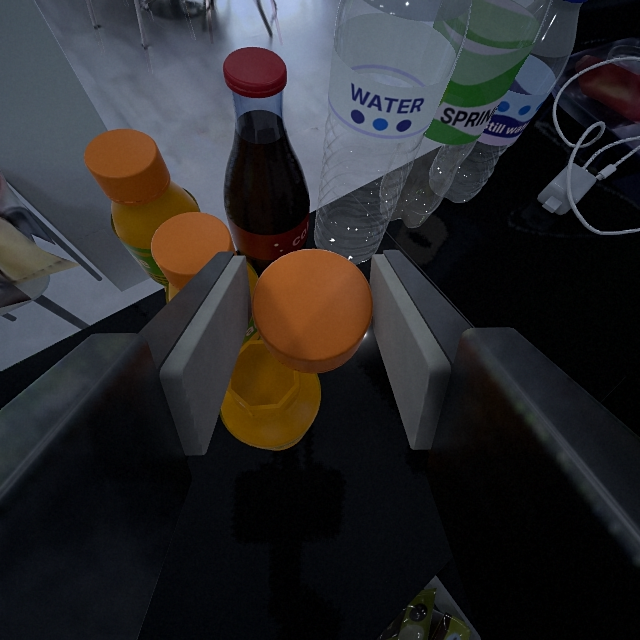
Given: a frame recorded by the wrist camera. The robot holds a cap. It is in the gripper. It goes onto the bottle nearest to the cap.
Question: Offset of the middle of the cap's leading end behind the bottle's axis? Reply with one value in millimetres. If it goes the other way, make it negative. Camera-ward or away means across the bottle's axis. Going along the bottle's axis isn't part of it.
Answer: 10

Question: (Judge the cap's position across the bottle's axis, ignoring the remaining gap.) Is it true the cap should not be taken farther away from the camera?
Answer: Yes

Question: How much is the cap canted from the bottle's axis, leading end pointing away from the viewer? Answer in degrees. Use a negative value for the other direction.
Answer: 4

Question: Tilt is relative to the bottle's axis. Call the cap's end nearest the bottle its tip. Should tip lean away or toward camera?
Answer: toward
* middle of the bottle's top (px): (263, 373)
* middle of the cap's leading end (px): (312, 321)
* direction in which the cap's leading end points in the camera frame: [-0.02, 0.32, 0.95]

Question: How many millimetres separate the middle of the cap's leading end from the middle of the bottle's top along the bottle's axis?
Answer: Can't tell exactly from nearly end-on: probably 18 to 31 mm. A look from the side would settle it.
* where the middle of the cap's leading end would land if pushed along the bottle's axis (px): (309, 344)
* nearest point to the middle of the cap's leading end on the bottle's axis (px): (257, 355)
